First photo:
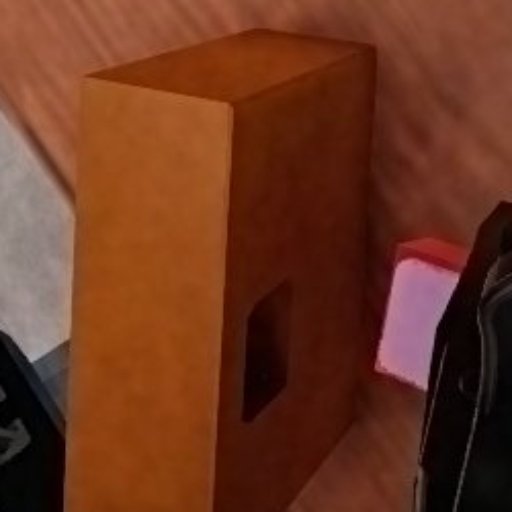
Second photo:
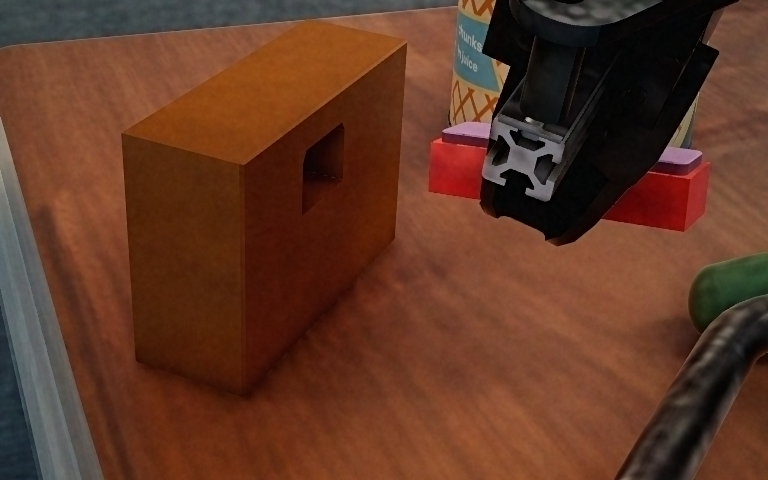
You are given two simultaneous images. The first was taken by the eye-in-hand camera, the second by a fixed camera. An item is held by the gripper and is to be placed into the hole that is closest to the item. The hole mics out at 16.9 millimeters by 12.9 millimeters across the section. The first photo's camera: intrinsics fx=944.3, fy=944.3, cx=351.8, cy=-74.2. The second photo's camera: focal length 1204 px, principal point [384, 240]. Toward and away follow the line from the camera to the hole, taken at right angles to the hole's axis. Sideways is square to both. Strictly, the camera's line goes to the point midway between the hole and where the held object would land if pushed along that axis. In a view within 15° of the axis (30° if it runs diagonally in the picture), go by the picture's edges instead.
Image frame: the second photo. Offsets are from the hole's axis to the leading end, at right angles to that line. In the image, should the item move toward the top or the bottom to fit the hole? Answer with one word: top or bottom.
bottom
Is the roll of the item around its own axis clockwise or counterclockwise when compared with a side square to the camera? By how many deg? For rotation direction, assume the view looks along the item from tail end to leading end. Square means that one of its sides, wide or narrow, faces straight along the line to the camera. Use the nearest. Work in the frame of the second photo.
Counterclockwise, 12°
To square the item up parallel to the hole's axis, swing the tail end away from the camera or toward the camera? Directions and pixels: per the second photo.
Away
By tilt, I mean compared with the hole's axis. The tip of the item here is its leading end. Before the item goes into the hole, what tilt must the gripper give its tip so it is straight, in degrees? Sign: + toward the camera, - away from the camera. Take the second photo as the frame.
+5°
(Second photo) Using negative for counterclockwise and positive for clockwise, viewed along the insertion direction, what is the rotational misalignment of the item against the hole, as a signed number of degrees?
+13°
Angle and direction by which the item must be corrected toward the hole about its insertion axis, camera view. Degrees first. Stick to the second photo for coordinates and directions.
13° counterclockwise
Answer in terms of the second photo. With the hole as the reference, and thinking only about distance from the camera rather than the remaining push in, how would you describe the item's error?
Further from the camera than the target
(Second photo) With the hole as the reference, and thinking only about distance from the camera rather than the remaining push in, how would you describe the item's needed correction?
Closer to the camera
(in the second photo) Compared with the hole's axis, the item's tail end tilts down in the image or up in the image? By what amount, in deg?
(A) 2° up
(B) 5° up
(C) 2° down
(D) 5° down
B
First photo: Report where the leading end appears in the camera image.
[399, 301]
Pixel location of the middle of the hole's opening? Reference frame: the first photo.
[268, 349]
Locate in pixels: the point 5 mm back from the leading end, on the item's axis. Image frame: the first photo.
[434, 314]
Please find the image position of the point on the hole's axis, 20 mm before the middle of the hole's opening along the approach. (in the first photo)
[402, 389]
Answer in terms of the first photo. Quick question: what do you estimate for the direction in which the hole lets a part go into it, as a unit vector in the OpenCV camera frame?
[-0.91, -0.08, 0.40]
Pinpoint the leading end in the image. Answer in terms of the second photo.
[446, 154]
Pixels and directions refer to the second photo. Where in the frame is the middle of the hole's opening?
[323, 167]
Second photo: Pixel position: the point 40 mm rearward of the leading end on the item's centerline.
[654, 184]
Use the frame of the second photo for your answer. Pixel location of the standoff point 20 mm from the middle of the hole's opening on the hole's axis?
[421, 192]
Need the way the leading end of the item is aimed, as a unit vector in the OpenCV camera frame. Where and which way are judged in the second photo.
[-0.89, -0.16, 0.42]
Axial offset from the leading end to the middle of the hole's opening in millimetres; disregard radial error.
20 mm
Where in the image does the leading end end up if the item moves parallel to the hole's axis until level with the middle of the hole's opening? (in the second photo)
[353, 132]
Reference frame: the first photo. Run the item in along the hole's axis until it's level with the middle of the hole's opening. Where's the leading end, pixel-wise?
[265, 266]
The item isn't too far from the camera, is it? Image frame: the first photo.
No, it isn't.
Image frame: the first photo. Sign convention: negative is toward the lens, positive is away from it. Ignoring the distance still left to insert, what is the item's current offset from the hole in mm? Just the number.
-8
